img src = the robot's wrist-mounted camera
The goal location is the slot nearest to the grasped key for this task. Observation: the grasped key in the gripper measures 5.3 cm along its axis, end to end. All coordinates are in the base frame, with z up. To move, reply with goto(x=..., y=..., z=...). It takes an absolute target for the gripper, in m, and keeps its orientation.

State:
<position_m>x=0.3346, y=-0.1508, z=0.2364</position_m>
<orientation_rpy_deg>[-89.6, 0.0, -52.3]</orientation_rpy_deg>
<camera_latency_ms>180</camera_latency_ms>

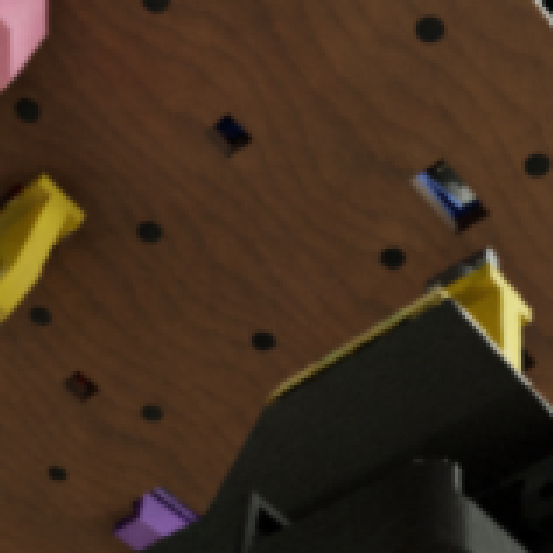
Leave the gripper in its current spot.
goto(x=0.3346, y=-0.1508, z=0.2364)
